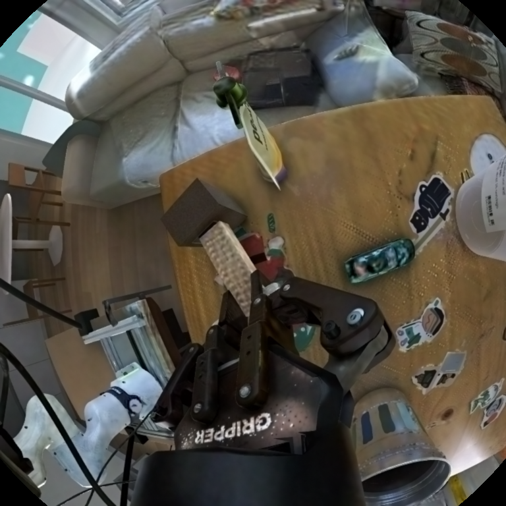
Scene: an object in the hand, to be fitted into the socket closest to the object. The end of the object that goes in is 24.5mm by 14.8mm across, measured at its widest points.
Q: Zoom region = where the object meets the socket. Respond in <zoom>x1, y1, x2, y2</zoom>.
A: <zoom>160, 160, 300, 300</zoom>
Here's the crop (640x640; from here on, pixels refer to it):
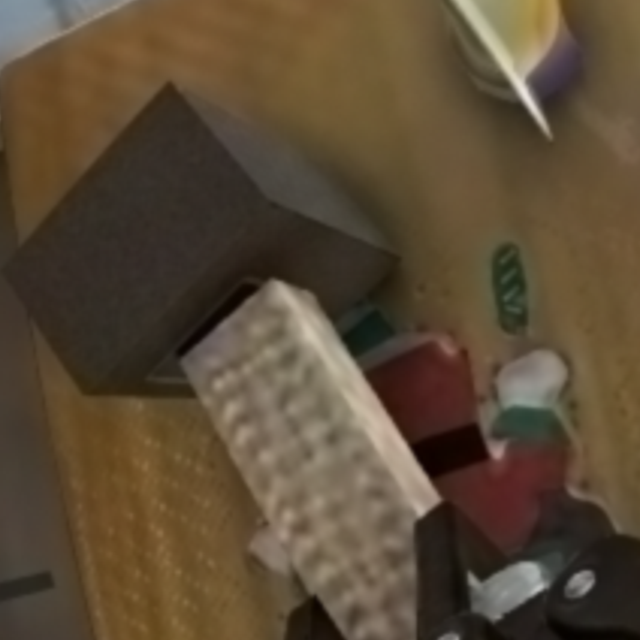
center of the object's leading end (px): (244, 325)
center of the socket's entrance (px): (216, 333)
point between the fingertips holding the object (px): (403, 595)
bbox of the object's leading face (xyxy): [176, 276, 312, 369]
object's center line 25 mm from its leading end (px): (310, 435)
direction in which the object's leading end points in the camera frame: [-0.52, -0.81, 0.27]
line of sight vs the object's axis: 64 deg
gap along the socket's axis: 7.1 mm
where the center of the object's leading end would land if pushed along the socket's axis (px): (223, 297)
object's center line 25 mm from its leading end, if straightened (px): (325, 429)
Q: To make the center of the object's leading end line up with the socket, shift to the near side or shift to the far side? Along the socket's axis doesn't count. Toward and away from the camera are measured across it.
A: far side
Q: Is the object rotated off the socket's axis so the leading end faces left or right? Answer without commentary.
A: right
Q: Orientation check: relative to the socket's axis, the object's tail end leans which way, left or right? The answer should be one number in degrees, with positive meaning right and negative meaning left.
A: -7
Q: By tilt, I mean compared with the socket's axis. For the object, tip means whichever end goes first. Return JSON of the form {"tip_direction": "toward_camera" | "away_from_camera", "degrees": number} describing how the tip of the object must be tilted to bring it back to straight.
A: {"tip_direction": "toward_camera", "degrees": 5}
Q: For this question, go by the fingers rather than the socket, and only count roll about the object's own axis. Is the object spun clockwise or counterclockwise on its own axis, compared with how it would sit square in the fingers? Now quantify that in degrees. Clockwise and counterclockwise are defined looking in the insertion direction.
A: counterclockwise, 2 deg
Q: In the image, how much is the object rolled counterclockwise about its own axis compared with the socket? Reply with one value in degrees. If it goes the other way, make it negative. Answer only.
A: 2
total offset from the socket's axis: 13.2 mm
